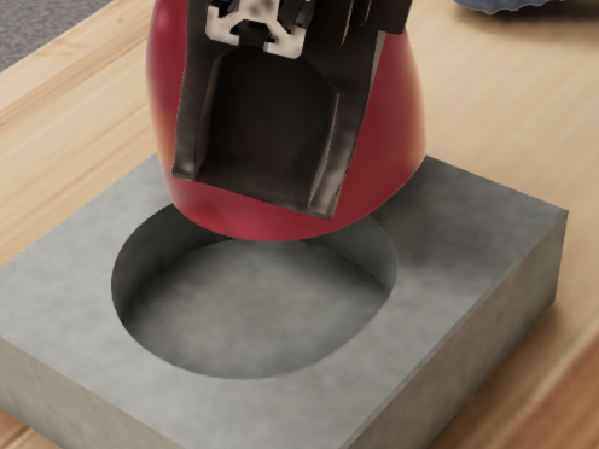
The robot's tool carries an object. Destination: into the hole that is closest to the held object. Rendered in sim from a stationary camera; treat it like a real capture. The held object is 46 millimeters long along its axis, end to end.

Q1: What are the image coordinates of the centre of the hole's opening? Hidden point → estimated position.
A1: [253, 272]
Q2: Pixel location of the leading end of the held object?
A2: [294, 159]
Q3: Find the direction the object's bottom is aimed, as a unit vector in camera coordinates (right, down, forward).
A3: [0.15, 0.76, 0.63]
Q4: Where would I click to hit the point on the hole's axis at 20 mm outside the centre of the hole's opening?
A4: [245, 163]
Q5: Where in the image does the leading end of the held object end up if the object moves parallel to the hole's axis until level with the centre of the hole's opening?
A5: [295, 187]
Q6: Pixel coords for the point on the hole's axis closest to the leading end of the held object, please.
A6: [251, 244]
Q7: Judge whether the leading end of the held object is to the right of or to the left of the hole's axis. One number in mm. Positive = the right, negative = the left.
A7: 7.2
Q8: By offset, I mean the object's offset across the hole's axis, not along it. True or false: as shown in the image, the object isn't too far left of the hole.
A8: True
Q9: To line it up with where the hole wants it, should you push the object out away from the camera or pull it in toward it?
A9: Pull in
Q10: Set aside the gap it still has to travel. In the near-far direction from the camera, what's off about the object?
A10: It's too far from the camera.
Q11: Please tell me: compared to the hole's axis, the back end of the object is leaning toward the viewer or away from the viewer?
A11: away
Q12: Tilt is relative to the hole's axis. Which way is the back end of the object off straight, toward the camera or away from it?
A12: Away from the camera, by 3°.
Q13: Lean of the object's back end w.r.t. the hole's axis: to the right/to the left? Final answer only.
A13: left
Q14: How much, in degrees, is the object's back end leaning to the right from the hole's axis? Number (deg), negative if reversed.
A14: -5
